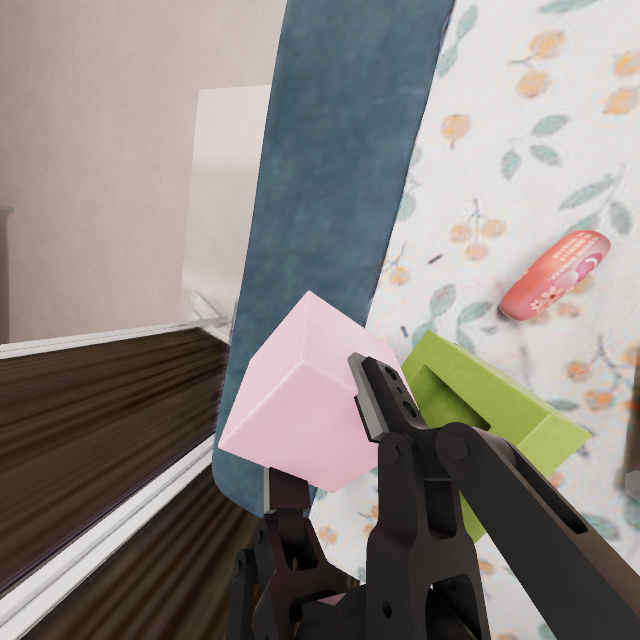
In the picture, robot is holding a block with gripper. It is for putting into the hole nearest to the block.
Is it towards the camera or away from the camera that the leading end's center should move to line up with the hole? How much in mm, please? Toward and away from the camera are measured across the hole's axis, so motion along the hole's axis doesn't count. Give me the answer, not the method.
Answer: 6.1 mm away
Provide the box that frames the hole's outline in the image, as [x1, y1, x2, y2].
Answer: [376, 363, 492, 506]
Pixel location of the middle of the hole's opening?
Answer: (421, 426)
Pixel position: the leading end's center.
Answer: (365, 414)
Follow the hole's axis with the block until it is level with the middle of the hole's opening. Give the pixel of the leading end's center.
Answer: (427, 435)
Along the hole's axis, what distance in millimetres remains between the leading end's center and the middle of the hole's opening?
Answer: 54.4 mm
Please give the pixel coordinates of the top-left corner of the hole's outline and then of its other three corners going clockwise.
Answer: (424, 363), (492, 426), (417, 506), (376, 426)
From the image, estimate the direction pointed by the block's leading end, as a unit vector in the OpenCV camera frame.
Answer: [0.80, 0.52, 0.31]
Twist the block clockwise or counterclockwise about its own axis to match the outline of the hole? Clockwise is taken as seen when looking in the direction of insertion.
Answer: counterclockwise
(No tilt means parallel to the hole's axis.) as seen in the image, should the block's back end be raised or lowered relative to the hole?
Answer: it should be lowered.
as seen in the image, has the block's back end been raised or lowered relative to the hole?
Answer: it's been raised.
